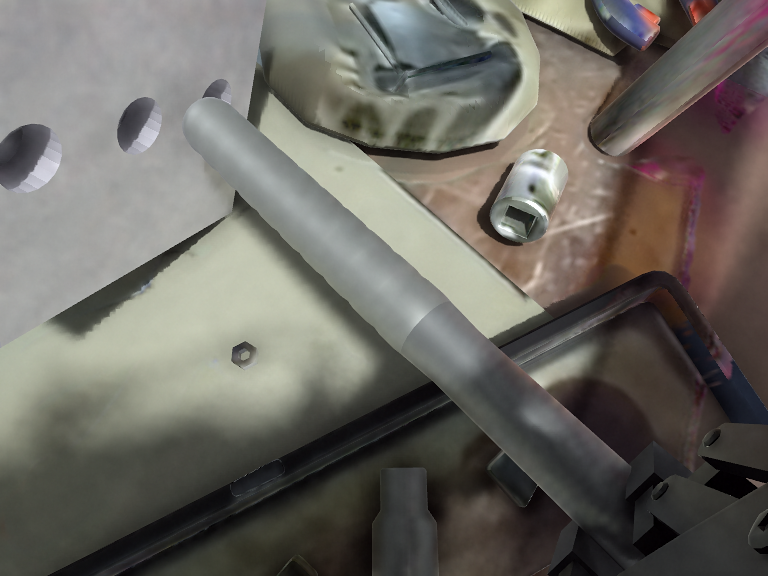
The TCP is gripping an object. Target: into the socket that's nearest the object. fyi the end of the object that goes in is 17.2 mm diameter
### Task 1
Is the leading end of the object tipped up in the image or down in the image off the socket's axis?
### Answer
up

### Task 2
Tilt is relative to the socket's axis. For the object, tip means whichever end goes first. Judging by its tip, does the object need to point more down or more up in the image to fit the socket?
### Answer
down

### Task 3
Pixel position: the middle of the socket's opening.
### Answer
(140, 126)

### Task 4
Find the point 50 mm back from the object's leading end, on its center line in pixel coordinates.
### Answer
(303, 212)

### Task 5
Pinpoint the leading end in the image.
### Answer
(204, 119)

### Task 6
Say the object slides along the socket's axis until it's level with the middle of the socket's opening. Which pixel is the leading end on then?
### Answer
(162, 98)

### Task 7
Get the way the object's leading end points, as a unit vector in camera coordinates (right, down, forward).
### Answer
[-0.67, -0.63, 0.39]

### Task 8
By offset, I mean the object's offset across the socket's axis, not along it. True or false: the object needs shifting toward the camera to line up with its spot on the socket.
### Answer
True

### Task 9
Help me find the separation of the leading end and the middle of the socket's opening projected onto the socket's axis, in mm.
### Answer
16 mm

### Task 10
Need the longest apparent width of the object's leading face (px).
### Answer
52 px

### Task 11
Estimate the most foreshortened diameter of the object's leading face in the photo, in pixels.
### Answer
43 px

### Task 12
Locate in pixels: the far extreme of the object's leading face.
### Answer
(221, 130)

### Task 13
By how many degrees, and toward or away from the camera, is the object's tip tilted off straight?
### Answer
18 degrees, away from the camera.

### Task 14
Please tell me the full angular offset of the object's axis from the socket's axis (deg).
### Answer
22 degrees
